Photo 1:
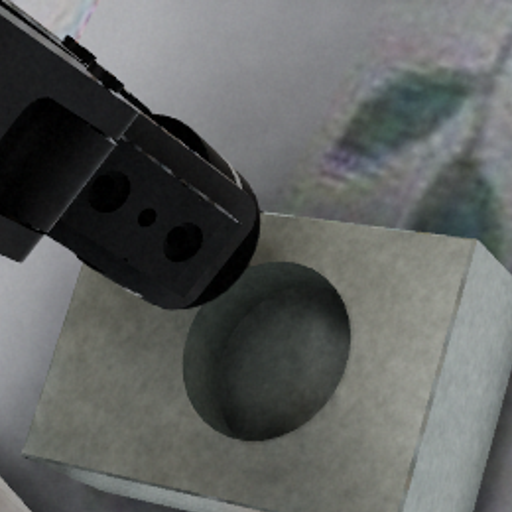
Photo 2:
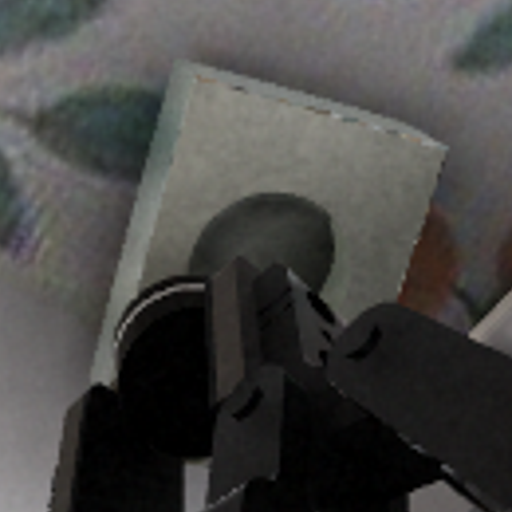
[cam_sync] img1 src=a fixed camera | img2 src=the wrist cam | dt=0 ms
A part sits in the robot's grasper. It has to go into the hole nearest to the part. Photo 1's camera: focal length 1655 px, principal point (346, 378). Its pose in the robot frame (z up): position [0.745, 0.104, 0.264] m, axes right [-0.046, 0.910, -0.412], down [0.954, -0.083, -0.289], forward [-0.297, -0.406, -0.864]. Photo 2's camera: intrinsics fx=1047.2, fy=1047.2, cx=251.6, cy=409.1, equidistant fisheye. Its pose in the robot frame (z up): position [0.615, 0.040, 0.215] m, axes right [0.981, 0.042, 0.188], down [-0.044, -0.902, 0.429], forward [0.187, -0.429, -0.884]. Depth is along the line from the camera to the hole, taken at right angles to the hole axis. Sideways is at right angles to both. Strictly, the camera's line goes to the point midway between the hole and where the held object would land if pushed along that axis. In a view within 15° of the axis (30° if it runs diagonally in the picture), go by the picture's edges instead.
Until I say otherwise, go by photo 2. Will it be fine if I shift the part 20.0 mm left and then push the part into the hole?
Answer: Not yet. That move goes the wrong way. Move the part 20.0 mm right. Then guide it straight in.
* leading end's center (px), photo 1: (194, 238)
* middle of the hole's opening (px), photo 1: (264, 349)
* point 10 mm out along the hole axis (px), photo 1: (237, 331)
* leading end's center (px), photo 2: (185, 342)
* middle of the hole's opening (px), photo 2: (270, 273)
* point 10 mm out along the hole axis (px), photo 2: (281, 290)
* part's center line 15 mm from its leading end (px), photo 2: (197, 373)
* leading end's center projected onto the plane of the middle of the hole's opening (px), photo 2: (178, 321)
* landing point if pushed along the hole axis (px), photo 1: (223, 259)
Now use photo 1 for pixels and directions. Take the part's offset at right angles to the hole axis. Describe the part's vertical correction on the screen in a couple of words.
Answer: Move it down
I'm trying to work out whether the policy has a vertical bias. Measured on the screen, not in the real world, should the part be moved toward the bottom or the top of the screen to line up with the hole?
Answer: Bottom
